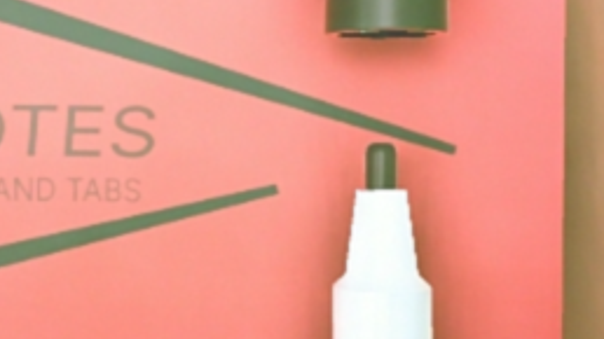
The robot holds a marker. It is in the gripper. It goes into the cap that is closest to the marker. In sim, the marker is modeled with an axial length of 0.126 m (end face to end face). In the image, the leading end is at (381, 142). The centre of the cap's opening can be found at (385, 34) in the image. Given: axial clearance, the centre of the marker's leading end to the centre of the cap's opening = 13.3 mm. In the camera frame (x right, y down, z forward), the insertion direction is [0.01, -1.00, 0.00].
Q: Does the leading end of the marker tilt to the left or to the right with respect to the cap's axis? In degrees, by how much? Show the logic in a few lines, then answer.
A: Leading end at (381, 142)
20 mm back along its center line: (381, 302)
If it were straight, that would be at (380, 302)
The difference has a component of 1.6 px to the right
At about 8.19 px/mm, that's 1.6 / 8.19 = 0.2 mm
Its tail end leans asin(0.2 / 20) = 1° that way, so its leading end points to the left
So: Left, 1°

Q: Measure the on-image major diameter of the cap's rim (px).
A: 101 px

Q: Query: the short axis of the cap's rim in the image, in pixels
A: 8 px

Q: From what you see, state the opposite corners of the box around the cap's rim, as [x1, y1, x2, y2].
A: [335, 30, 436, 38]

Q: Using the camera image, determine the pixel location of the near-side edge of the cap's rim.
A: (385, 30)

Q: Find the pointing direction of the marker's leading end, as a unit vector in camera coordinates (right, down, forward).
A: [0.00, -1.00, 0.01]

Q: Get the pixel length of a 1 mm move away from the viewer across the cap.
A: 0.7

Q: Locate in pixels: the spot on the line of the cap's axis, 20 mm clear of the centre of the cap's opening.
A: (384, 196)

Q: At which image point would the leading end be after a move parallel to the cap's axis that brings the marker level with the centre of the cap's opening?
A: (381, 36)
